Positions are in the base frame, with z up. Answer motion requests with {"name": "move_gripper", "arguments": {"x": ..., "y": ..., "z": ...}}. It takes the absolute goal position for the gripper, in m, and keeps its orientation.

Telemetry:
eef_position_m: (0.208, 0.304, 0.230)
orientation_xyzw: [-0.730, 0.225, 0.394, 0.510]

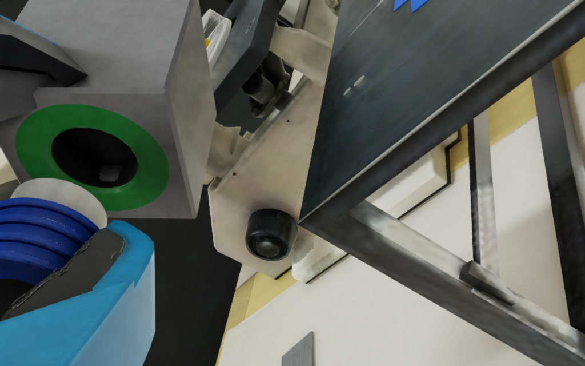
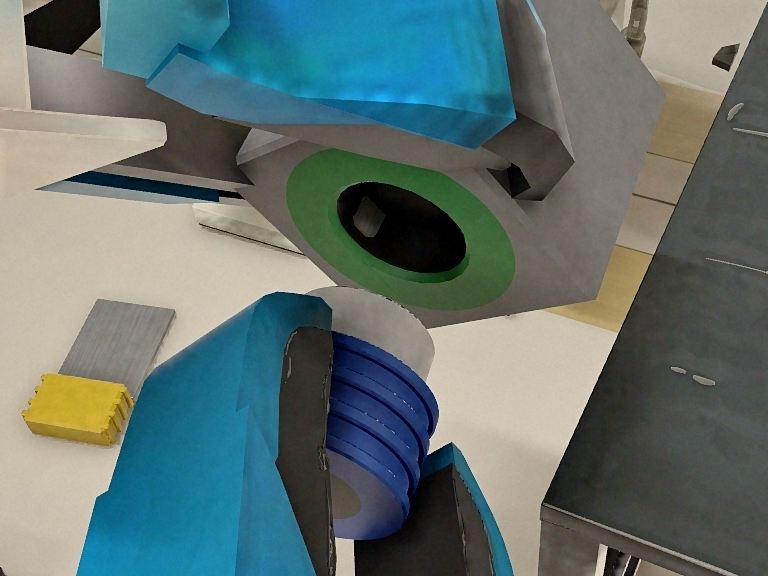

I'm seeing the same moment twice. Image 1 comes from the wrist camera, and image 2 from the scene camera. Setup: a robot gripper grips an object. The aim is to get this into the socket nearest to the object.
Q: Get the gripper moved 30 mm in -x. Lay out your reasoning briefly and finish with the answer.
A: Now at (0.208, 0.304, 0.230)
Move by (-0.030, 0.000, 0.000)
x: 0.208 - 0.030 = 0.178
y: 0.304 + 0.000 = 0.304
z: 0.230 + 0.000 = 0.230
Answer: {"name": "move_gripper", "arguments": {"x": 0.178, "y": 0.304, "z": 0.230}}
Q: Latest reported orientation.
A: [-0.730, 0.225, 0.394, 0.510]
